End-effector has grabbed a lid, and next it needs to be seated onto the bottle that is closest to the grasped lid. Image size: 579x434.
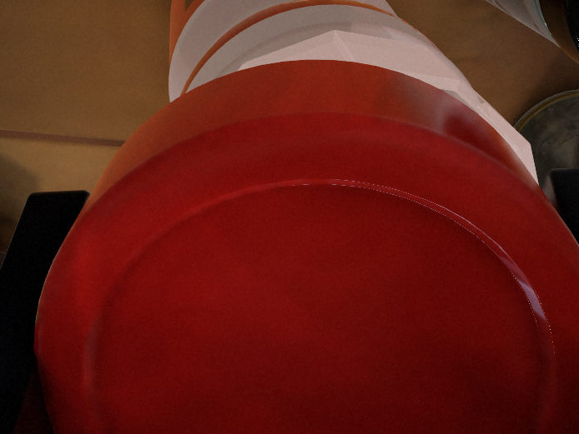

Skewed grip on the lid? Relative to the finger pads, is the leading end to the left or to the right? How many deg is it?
3° left
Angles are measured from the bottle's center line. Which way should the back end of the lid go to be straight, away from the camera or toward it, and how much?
Away from the camera, 4 degrees.
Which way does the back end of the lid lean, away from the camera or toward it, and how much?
Toward the camera, 4 degrees.
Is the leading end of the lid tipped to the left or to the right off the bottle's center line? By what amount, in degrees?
6° right
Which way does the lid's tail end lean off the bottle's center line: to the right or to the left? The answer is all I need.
Left
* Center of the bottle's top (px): [359, 247]
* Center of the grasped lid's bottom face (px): [310, 286]
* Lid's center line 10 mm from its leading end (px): [311, 336]
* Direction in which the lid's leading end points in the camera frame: [0.05, -0.41, 0.91]
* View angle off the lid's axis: 31°
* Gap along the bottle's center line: 8.6 mm
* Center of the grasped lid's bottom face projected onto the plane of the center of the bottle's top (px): [301, 249]
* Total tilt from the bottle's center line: 7°
